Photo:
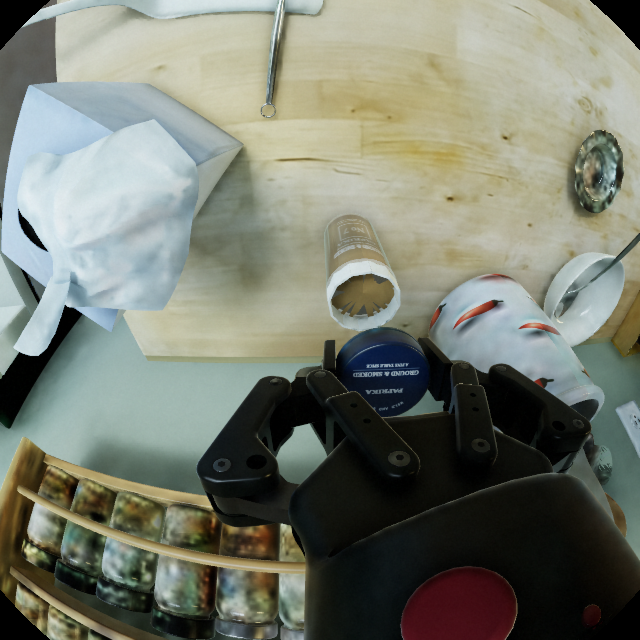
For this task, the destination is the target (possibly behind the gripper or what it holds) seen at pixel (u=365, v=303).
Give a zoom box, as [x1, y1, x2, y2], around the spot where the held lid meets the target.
[250, 250, 450, 450]
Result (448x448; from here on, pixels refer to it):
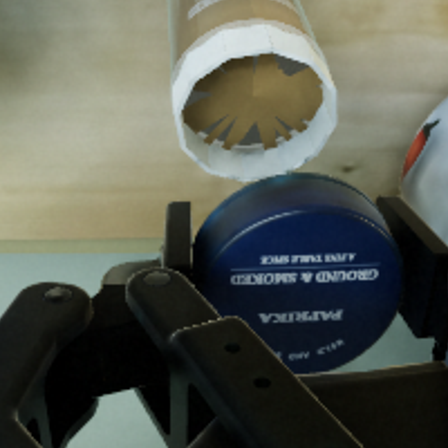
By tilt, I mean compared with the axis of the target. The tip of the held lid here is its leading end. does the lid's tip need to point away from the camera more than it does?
no
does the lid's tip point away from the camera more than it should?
yes
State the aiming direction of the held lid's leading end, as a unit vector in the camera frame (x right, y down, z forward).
[0.01, -0.41, 0.91]
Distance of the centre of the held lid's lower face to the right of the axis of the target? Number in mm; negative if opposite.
0.1
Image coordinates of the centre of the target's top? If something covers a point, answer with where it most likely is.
[257, 119]
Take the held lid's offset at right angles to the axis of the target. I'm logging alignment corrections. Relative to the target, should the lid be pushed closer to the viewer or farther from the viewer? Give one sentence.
It should be pushed closer to the viewer.
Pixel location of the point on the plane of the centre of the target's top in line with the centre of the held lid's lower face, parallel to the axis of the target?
[270, 169]
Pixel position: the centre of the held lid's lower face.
[291, 264]
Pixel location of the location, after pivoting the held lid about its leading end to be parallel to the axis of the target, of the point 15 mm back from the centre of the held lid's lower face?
[301, 312]
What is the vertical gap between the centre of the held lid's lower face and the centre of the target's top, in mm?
36.4 mm
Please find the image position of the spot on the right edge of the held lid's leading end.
[389, 238]
